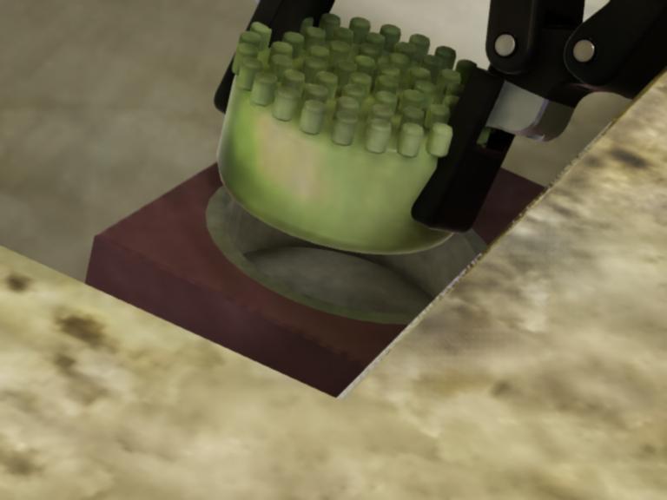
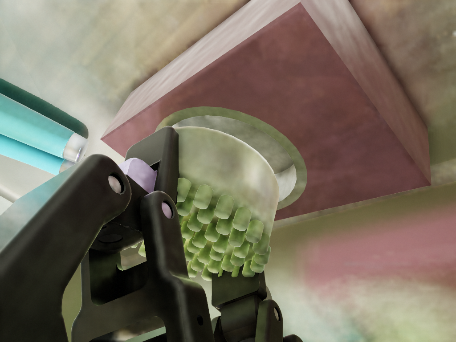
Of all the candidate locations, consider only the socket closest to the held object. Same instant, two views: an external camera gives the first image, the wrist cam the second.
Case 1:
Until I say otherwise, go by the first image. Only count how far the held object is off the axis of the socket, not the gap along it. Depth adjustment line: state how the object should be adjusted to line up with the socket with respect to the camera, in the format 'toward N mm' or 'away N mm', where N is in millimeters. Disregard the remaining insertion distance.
toward 2.3 mm
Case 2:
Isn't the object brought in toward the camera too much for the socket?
No
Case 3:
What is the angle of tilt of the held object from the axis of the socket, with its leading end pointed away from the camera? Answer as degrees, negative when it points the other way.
-1.5
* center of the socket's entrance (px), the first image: (353, 242)
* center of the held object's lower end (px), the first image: (338, 198)
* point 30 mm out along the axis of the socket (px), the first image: (382, 132)
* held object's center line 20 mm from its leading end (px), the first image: (356, 124)
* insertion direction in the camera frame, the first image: [-0.22, 0.85, 0.48]
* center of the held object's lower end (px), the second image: (211, 174)
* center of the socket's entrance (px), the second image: (227, 167)
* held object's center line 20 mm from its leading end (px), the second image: (196, 211)
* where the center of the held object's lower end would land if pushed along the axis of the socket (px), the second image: (217, 158)
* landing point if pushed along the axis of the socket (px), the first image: (329, 231)
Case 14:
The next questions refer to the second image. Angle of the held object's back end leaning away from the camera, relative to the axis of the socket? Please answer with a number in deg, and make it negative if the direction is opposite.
-1.5
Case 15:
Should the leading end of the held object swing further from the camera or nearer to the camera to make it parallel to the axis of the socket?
nearer
